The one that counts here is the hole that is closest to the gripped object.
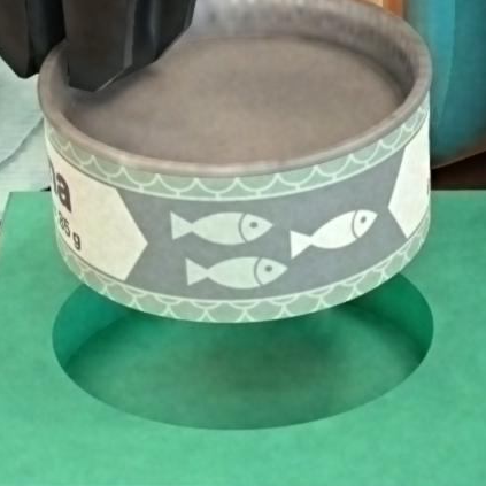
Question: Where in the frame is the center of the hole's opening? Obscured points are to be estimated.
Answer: [242, 325]

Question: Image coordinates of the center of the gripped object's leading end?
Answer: [242, 219]

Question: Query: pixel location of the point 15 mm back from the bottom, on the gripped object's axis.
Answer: [238, 144]

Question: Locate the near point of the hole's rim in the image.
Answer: [245, 429]

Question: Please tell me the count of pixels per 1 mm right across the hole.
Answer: 5.7

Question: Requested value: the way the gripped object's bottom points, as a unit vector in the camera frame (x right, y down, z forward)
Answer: [0.06, 0.85, 0.53]

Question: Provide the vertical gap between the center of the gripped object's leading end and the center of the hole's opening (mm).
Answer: 18

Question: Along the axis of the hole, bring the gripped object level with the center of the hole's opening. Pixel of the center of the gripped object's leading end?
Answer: [245, 308]

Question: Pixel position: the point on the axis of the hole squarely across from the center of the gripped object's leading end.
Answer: [239, 235]

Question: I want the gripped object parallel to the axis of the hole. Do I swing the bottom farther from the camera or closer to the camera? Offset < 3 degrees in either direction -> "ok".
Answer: closer

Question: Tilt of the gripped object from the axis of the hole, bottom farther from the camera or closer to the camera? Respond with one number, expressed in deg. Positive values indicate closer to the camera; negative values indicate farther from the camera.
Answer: -4

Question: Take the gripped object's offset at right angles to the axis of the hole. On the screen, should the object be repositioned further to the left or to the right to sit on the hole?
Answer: It should be repositioned further to the left.

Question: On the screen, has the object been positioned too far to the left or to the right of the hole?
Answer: It has been positioned too far to the right.

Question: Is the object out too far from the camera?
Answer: Yes

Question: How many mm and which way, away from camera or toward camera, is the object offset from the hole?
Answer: 6 mm away from the camera.

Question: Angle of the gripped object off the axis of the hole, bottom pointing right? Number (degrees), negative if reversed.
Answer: 1
